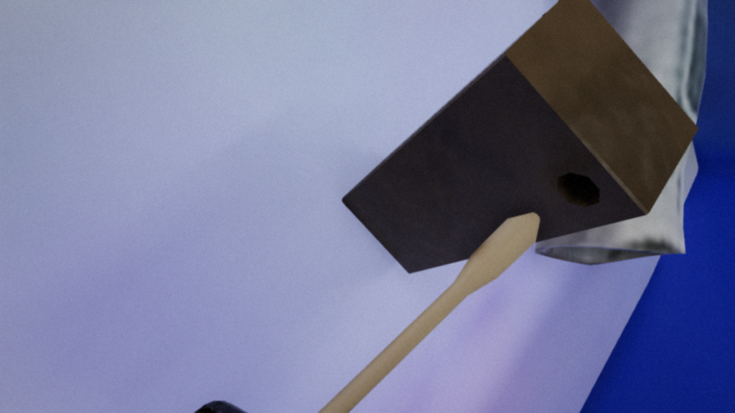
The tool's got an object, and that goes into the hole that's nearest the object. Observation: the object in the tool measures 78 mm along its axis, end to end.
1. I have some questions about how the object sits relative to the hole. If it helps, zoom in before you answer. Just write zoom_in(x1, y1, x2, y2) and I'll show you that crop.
zoom_in(380, 110, 640, 370)
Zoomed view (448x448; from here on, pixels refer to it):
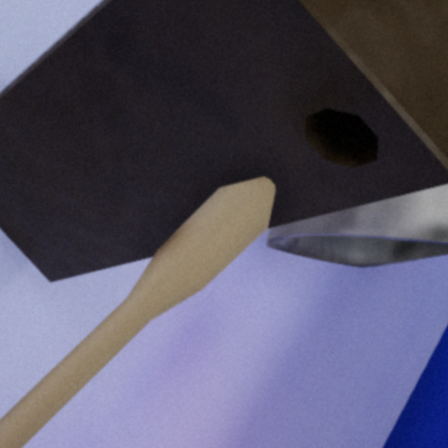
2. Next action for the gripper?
Swing the object's tail end 7 degrees right and 6 degrees toward the camera, pivoting on its leading end. Move the object 2.4 mm right and 5.4 mm toward the camera. Then push it straight in.
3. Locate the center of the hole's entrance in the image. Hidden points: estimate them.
(340, 138)
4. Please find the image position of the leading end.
(267, 183)
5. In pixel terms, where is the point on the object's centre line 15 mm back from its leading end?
(144, 303)
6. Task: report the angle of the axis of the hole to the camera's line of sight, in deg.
47 degrees
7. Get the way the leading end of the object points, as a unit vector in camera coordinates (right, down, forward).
[0.74, -0.61, 0.28]
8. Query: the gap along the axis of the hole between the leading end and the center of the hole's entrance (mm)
3.3 mm
